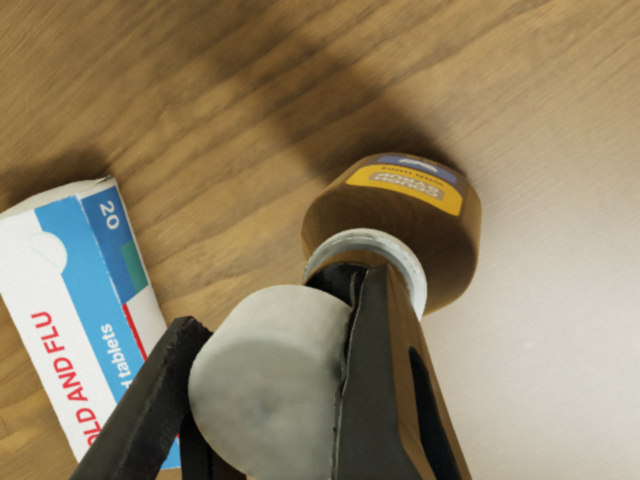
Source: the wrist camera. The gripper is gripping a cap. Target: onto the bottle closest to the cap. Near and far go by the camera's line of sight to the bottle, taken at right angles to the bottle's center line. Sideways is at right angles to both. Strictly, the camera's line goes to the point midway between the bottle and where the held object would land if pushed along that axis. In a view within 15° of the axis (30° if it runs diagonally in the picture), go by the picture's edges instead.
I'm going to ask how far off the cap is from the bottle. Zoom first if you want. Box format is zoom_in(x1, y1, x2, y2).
zoom_in(110, 120, 470, 480)
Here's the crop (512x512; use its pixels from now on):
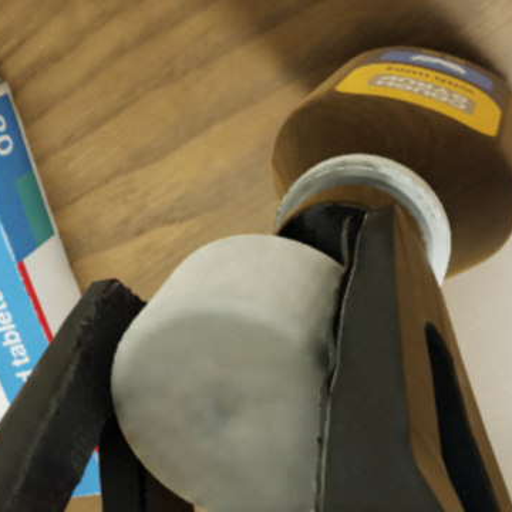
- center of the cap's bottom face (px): (272, 345)
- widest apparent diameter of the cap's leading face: 246 px
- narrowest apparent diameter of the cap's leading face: 200 px
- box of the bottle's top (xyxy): [263, 201, 422, 352]
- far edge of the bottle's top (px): (305, 341)
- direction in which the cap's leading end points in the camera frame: [0.28, -0.36, 0.89]
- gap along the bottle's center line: 32.0 mm
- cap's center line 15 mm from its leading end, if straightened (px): (235, 406)
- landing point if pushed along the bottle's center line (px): (328, 251)
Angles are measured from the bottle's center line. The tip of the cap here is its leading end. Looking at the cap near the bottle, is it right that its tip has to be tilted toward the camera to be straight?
No
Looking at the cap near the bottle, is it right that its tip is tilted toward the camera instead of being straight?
Yes
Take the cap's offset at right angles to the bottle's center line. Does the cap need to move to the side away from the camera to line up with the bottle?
Yes
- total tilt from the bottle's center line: 5°
